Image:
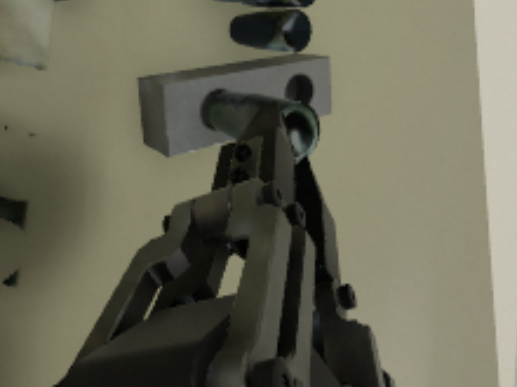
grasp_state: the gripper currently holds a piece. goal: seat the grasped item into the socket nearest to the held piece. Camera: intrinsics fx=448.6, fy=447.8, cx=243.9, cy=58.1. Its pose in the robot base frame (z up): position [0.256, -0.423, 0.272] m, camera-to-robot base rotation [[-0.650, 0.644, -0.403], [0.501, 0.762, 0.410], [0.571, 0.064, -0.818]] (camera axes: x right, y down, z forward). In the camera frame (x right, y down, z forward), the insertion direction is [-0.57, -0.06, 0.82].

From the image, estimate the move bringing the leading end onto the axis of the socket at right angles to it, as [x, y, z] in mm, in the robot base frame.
[-7.2, 11.8, 0.0]
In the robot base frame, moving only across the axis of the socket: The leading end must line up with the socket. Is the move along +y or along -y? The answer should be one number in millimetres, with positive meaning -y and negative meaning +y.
-11.8
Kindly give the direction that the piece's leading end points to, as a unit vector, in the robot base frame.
[-0.01, 0.01, -1.00]
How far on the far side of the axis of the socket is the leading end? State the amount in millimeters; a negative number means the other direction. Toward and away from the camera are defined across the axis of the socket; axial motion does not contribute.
-13.8
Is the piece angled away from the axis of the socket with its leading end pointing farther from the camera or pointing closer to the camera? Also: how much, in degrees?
Farther, 1°
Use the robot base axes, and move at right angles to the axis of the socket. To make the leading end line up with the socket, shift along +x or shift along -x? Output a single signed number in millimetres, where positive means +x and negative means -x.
-7.2
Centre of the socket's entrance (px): (219, 109)
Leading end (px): (225, 111)
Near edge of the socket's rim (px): (202, 104)
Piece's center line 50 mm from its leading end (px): (293, 132)
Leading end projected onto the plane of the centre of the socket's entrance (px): (198, 103)
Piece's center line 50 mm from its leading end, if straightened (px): (295, 132)
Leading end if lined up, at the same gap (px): (247, 118)
